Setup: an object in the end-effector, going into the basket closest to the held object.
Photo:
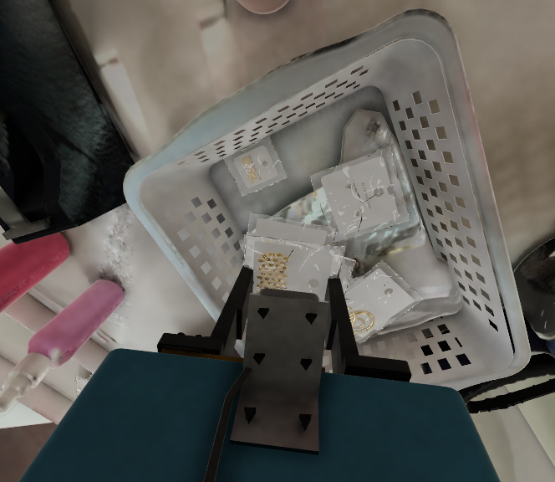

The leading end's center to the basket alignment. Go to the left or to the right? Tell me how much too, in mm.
30.2 mm right
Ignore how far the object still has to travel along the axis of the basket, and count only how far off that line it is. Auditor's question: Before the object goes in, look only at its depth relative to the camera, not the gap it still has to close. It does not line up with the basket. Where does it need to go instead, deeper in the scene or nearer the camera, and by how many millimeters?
Deeper in the scene, 4.8 mm
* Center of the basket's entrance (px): (341, 283)
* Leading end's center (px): (294, 282)
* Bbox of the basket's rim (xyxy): [129, 19, 521, 417]
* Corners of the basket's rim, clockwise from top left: (129, 184), (436, 19), (521, 366), (293, 417)
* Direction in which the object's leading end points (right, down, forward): [0.11, -0.47, 0.88]
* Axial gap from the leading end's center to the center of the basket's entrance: 6.2 mm
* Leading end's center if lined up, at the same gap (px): (342, 288)
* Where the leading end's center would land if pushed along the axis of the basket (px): (295, 276)
